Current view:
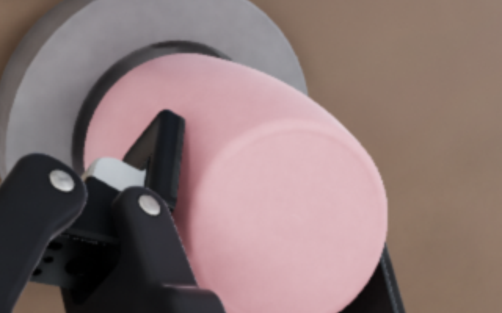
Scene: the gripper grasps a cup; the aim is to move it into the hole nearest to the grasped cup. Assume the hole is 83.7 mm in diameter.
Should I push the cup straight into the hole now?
No. Swing the cup's tail end 9° right and 7° down in the image, pivoting on its leading end. Then guide it straight in.
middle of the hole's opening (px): [173, 143]
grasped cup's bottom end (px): [185, 153]
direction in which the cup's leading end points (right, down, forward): [-0.29, -0.09, 0.95]
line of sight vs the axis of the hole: 27°
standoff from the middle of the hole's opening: 14.0 mm
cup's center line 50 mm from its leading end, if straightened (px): [246, 195]
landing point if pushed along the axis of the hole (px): [172, 144]
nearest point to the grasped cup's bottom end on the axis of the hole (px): [187, 152]
